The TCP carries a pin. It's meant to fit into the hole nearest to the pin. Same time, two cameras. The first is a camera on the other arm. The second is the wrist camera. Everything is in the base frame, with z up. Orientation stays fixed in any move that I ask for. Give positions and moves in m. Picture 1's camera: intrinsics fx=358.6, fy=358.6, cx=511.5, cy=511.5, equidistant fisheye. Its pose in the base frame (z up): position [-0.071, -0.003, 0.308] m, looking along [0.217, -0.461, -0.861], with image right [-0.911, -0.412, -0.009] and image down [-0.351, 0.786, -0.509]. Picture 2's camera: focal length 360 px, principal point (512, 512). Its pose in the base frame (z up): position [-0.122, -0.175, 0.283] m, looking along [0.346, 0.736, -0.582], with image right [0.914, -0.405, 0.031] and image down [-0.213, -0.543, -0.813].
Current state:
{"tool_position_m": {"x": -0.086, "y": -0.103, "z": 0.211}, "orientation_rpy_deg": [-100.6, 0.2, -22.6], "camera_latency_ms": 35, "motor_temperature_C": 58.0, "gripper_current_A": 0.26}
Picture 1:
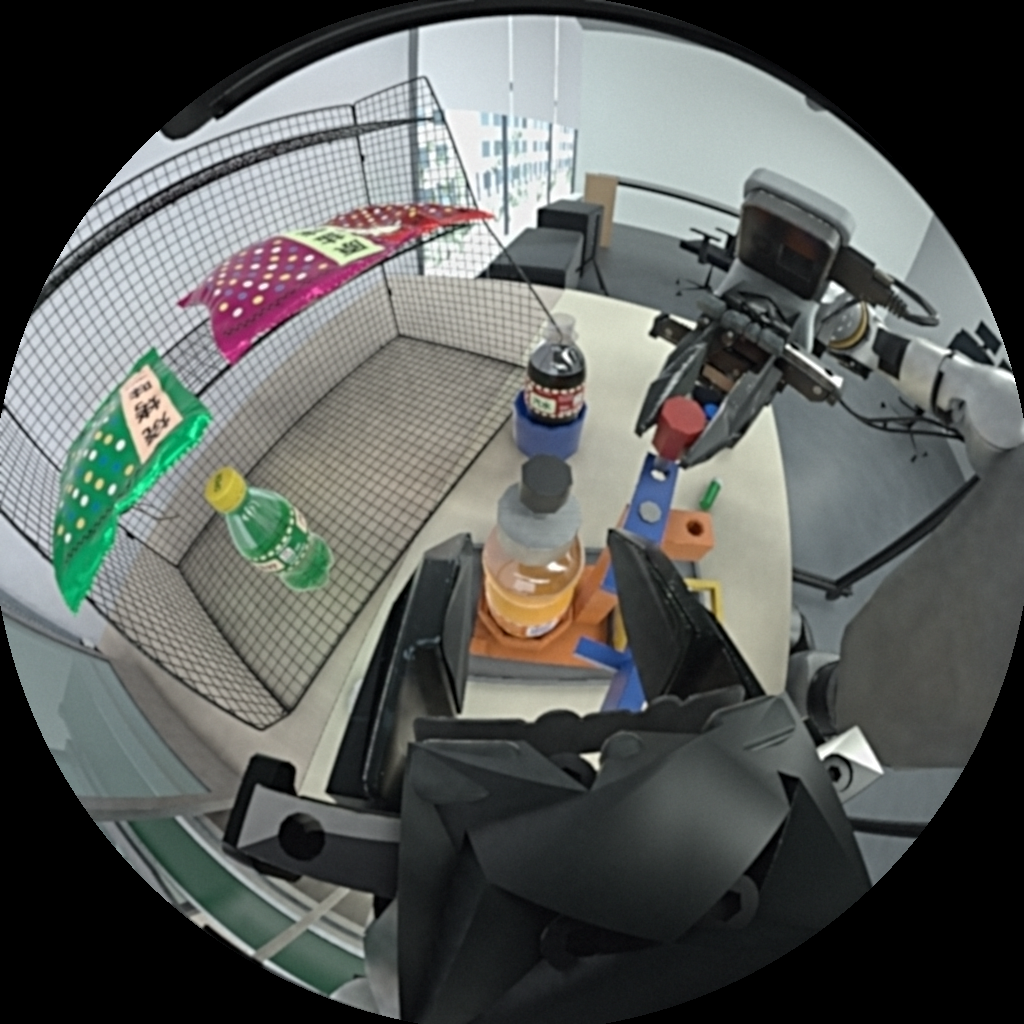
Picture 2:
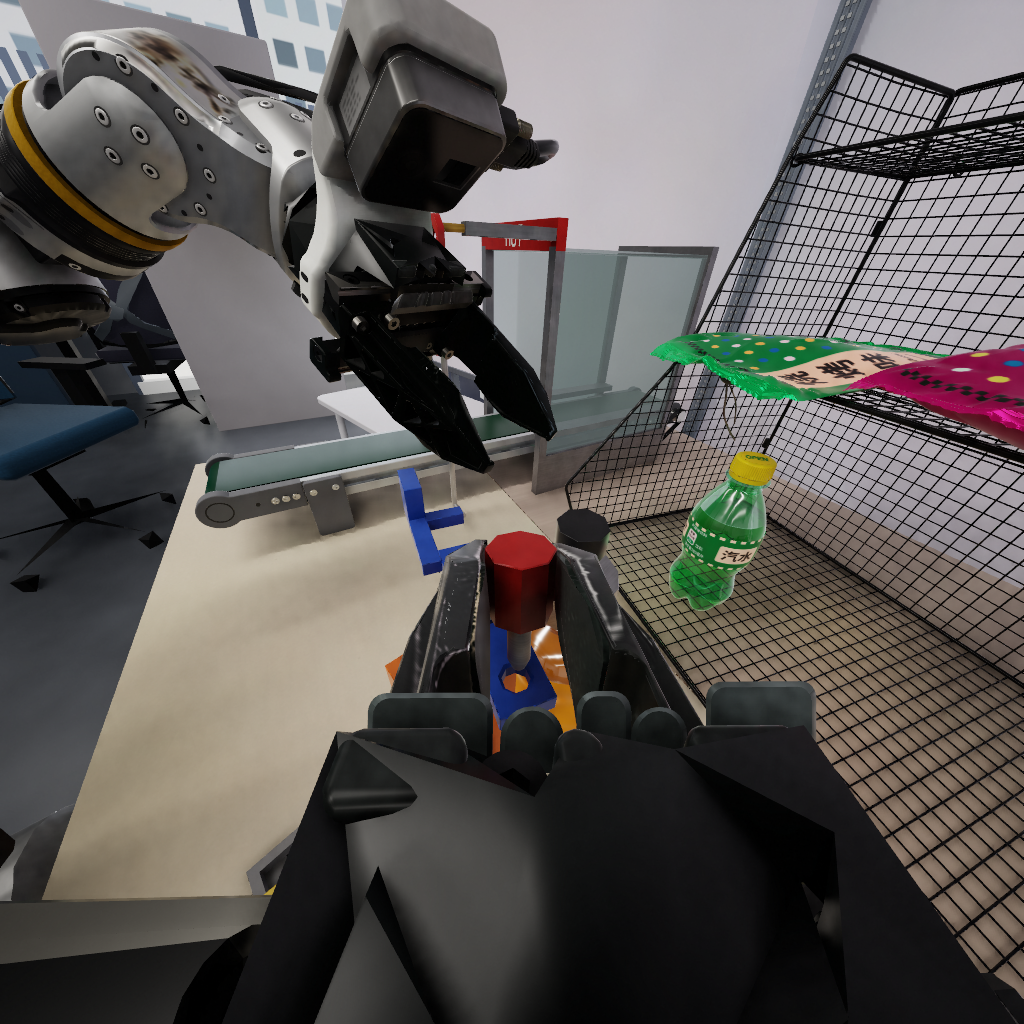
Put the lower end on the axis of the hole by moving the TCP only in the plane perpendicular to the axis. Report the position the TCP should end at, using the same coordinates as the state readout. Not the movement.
{"x": -0.087, "y": -0.105, "z": 0.211}
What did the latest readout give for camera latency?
35 ms
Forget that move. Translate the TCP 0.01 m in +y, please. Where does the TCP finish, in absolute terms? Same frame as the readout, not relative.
{"x": -0.086, "y": -0.093, "z": 0.211}
